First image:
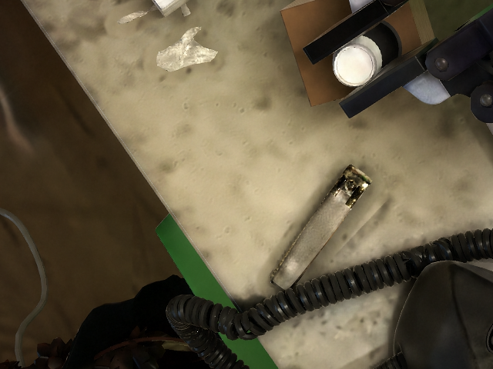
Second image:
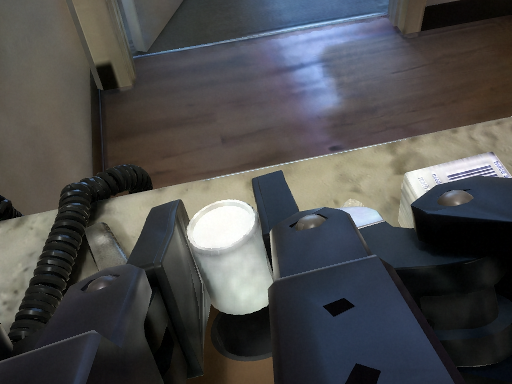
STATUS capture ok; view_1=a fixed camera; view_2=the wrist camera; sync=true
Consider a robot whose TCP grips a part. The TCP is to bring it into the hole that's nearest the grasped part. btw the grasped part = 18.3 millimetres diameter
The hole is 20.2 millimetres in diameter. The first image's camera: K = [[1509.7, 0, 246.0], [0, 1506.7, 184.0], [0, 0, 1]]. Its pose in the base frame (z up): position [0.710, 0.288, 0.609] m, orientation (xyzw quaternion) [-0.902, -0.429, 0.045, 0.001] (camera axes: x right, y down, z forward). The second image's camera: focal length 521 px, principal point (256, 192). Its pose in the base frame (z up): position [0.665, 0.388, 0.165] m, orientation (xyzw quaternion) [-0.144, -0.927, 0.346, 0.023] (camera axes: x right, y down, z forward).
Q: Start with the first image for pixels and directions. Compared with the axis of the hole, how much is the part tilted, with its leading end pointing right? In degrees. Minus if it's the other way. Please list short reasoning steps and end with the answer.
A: Leading end at (357, 60)
10 mm back along its center line: (355, 62)
If it were straight, that would be at (351, 65)
The difference has a component of 4.4 px right
At about 2.75 px/mm, that's 4.4 / 2.75 = 1.6 mm
Its tail end leans asin(1.6 / 10) = 9° that way, so its leading end points left
So: -9

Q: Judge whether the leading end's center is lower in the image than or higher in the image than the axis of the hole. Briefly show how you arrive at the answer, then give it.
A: Leading end at (357, 60), hole at (372, 47)
Gap along the axis ≈ 7.9 mm
Pushed straight in, it lands at (362, 55)
Its miss has a component of 8.3 px down in the image
Scale that way ≈ 2.68 px/mm
Offset = 8.3 / 2.68 = 3.1 mm
So: lower

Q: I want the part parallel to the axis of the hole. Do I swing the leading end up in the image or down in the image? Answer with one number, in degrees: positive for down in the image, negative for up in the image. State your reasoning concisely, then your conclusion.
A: Leading end at (357, 60)
10 mm back along its center line: (355, 62)
If it were straight, that would be at (351, 65)
The difference has a component of 3.3 px up in the image
At about 2.75 px/mm, that's 3.3 / 2.75 = 1.2 mm
Its tail end leans asin(1.2 / 10) = 7° that way, so its leading end points down in the image
So: -7

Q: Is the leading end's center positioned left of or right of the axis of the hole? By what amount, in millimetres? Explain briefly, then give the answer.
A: Leading end at (357, 60), hole at (372, 47)
Gap along the axis ≈ 7.9 mm
Pushed straight in, it lands at (362, 55)
Its miss has a component of 9.6 px left
Scale that way ≈ 2.68 px/mm
Offset = 9.6 / 2.68 = 3.6 mm
So: left, 3.6 mm
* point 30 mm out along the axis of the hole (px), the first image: (353, 65)
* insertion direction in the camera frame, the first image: [0.29, -0.28, 0.91]
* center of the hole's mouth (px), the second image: (258, 321)
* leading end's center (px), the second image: (245, 282)
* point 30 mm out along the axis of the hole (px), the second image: (218, 213)
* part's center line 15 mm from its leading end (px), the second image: (227, 238)
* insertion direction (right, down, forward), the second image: [0.27, 0.83, 0.48]
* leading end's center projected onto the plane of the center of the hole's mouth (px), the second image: (254, 308)

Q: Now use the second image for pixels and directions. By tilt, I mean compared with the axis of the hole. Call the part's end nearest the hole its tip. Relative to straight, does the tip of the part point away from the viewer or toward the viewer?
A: away

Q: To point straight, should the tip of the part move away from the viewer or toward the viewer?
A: toward
